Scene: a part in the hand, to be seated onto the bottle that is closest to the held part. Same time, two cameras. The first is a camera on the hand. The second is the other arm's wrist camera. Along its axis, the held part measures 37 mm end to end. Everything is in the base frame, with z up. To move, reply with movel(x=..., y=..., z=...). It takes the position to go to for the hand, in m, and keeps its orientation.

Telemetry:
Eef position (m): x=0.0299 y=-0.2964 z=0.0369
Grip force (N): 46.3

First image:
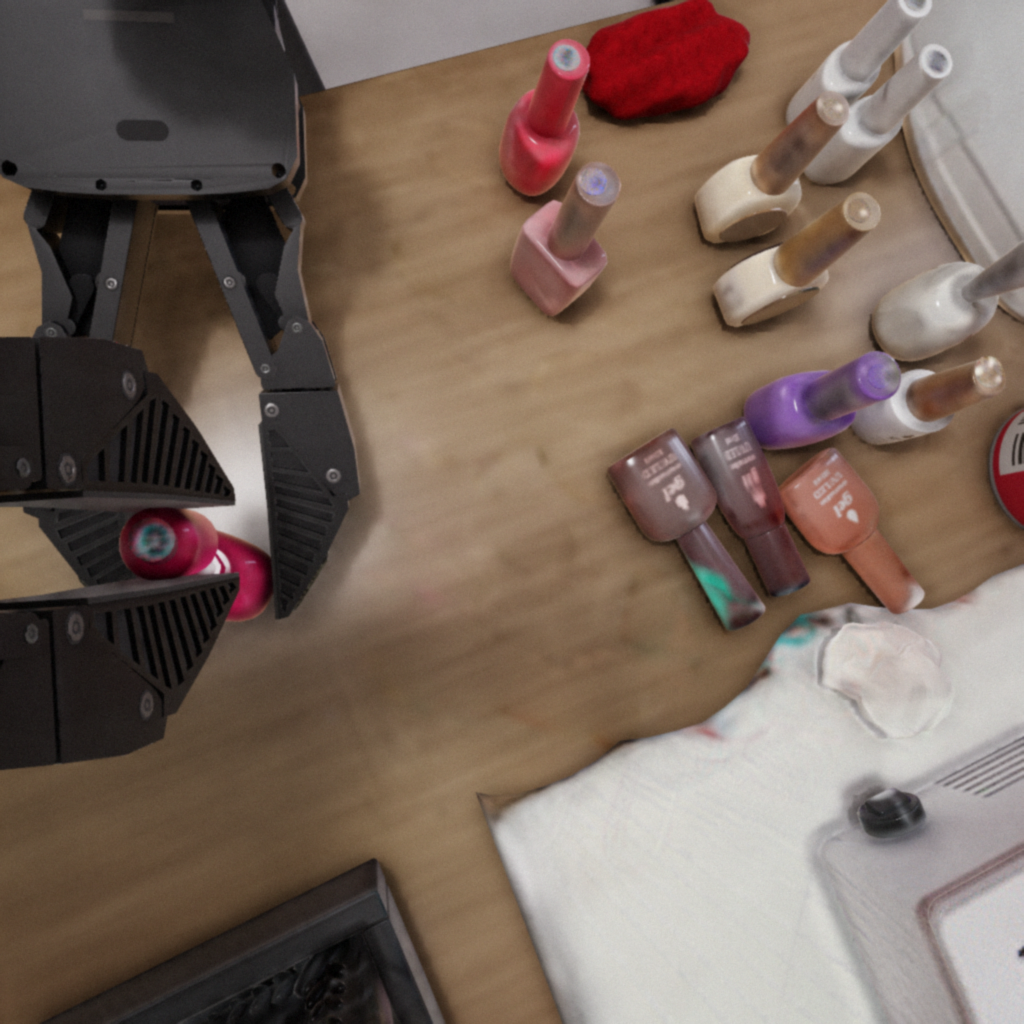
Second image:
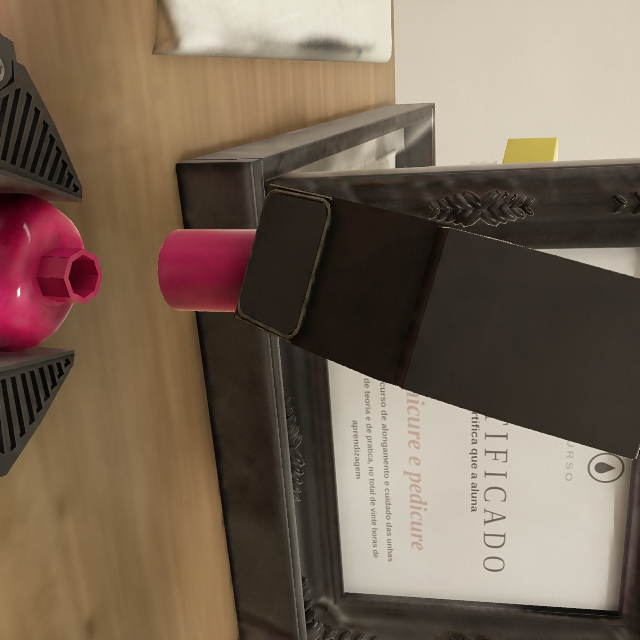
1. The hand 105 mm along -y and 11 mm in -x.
movel(x=0.0189, y=-0.4014, z=0.0369)
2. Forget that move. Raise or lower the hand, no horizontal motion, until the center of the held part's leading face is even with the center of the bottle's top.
movel(x=0.0299, y=-0.2964, z=0.0058)
